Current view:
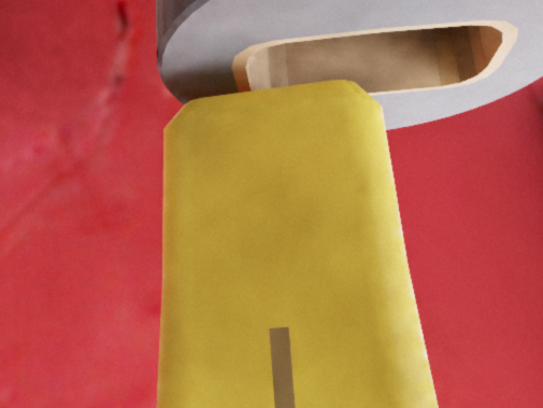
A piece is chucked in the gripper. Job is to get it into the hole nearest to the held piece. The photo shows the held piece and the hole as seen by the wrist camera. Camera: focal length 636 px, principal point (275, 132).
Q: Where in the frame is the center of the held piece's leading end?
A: (273, 101)
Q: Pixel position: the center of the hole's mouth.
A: (370, 66)
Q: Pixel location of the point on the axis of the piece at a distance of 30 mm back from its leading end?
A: (292, 349)
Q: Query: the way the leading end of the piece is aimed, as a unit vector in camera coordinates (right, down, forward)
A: [-0.07, -0.95, 0.29]
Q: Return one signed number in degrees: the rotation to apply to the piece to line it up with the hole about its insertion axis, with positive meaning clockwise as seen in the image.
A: 7
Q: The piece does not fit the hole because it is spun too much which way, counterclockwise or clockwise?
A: counterclockwise
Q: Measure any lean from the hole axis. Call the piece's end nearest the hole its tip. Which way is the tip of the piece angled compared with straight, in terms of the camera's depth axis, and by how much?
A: Toward the camera, 3°
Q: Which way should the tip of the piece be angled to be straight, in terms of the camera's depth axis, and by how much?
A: Away from the camera, 3°
